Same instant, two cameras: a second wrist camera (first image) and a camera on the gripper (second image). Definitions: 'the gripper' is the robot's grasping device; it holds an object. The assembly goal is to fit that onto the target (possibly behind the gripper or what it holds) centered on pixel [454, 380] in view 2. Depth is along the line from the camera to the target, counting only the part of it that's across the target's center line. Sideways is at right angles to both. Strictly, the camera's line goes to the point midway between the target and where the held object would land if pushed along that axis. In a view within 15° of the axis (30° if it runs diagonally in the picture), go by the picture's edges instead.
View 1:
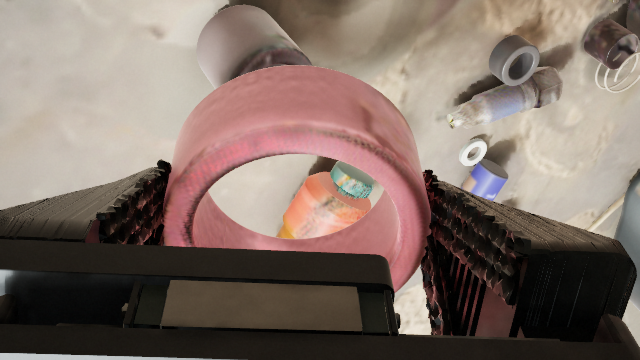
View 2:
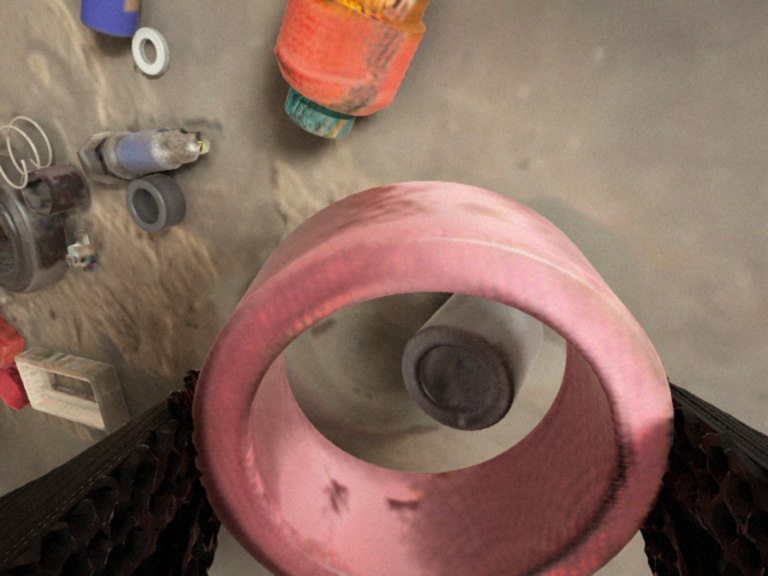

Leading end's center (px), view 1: (296, 169)
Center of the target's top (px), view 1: (273, 90)
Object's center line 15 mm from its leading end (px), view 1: (296, 203)
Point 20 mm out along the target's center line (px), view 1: (303, 127)
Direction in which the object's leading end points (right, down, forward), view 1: [-0.03, -0.63, 0.78]
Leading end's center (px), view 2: (423, 360)
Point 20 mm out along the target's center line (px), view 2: (418, 429)
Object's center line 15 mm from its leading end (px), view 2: (425, 406)
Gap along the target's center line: 18.8 mm
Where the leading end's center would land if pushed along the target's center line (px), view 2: (457, 320)
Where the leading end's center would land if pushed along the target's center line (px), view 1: (270, 134)
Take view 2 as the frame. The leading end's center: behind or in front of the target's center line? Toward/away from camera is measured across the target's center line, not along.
In front
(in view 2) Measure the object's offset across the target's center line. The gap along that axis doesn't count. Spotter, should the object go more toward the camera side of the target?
No
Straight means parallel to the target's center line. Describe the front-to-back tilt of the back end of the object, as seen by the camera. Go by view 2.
Leaning toward the camera
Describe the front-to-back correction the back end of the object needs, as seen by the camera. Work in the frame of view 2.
Leaning away from the camera
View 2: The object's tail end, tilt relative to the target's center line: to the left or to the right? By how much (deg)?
21° right
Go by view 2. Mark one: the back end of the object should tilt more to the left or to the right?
left
